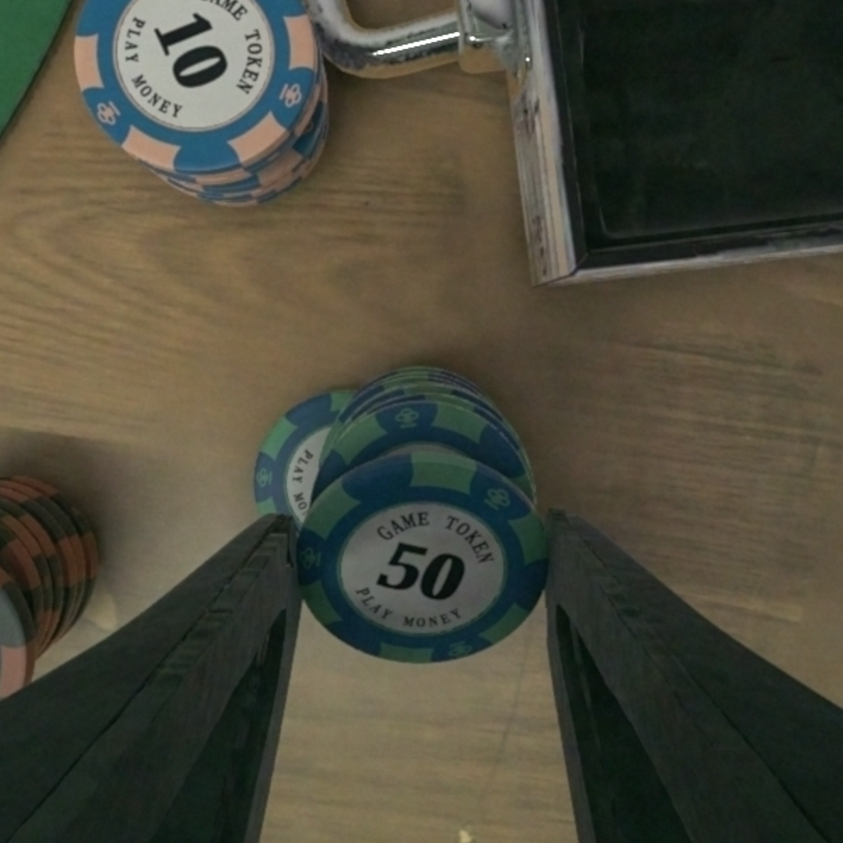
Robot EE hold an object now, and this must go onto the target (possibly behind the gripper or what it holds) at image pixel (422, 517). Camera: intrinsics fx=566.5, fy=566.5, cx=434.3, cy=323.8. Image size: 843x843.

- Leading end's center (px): x=422, y=556
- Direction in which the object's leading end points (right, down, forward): [-0.02, -0.34, 0.94]
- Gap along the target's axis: 7.2 mm
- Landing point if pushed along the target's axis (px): x=422, y=539
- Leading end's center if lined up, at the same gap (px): x=423, y=533
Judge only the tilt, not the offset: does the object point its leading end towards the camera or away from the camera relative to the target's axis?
Towards
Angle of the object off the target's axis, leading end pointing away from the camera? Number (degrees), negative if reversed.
-20
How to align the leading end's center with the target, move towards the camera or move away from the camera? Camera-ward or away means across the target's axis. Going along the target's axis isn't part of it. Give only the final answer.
Towards
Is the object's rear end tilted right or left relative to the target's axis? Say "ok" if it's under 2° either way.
ok
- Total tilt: 20°
